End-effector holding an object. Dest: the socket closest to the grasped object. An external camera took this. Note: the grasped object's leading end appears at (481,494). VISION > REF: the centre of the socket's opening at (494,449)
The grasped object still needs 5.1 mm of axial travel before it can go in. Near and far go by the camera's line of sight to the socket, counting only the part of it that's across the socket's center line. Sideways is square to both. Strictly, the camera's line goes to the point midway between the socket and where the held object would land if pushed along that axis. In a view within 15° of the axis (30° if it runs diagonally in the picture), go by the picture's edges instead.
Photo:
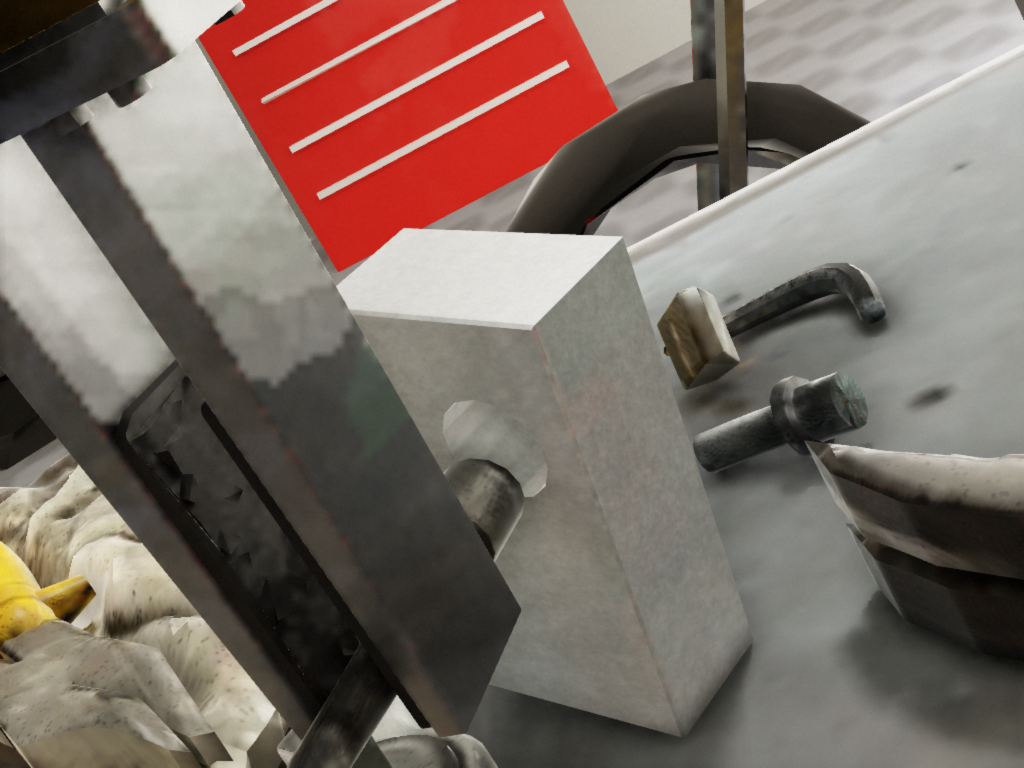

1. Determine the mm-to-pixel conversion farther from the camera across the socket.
3.8

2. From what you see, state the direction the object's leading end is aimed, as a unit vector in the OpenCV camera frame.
[0.31, -0.50, 0.81]

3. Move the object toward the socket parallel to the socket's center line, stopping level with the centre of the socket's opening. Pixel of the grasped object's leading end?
(501,472)

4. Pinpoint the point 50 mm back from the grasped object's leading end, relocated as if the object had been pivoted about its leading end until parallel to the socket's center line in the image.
(260,732)

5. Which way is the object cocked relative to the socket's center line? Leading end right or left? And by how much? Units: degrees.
left, 8 degrees

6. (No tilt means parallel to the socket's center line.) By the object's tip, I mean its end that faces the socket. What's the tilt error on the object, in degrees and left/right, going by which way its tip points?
8° left

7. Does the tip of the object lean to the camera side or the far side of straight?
It leans to the far side, by 18°.

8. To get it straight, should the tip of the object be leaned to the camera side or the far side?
Lean it 18° to the camera side.

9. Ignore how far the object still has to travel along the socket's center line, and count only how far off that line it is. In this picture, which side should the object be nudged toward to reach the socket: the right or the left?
It should be nudged toward the left.

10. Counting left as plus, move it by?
3.1 mm

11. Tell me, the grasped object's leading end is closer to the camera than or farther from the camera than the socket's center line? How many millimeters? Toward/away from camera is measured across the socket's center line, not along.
farther, 3.2 mm

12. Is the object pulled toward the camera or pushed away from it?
pushed
